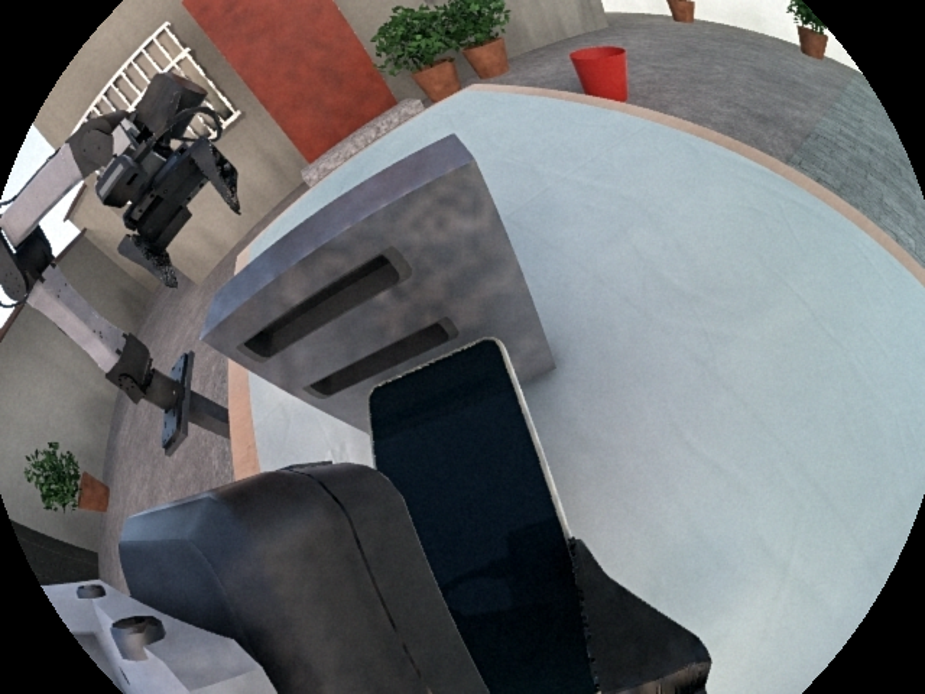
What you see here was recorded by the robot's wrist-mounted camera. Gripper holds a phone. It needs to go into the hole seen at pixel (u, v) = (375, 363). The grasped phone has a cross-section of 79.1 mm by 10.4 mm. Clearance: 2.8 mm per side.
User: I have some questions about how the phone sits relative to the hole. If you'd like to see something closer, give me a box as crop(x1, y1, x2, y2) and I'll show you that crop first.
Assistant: crop(110, 160, 630, 680)
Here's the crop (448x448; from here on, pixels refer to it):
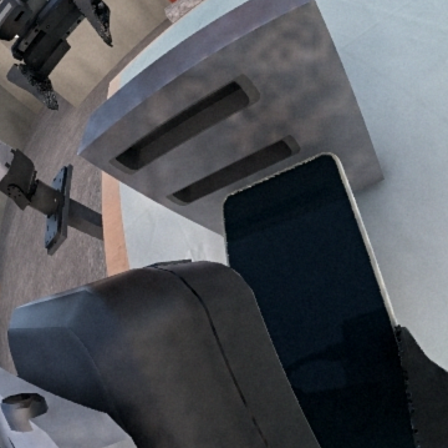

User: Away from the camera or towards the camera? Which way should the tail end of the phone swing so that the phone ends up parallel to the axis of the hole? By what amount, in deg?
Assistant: 0 degrees

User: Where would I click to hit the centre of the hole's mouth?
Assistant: [228, 175]

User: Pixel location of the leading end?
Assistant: [276, 176]

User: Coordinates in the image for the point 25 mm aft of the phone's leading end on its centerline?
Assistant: [283, 212]

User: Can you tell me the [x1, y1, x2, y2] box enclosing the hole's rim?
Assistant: [172, 141, 291, 202]

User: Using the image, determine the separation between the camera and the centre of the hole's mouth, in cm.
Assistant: 18.0 cm

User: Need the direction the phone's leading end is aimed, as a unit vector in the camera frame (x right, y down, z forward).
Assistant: [-0.22, -0.78, 0.59]

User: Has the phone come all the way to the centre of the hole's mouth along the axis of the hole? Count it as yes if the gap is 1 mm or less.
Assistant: no

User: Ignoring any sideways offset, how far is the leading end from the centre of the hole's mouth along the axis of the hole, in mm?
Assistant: 7 mm

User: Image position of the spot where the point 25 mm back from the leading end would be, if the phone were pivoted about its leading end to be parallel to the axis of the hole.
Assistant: [284, 212]

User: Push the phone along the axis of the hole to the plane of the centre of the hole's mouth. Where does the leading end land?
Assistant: [274, 167]

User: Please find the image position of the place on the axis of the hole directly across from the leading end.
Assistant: [229, 185]

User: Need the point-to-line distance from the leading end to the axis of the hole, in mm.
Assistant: 29
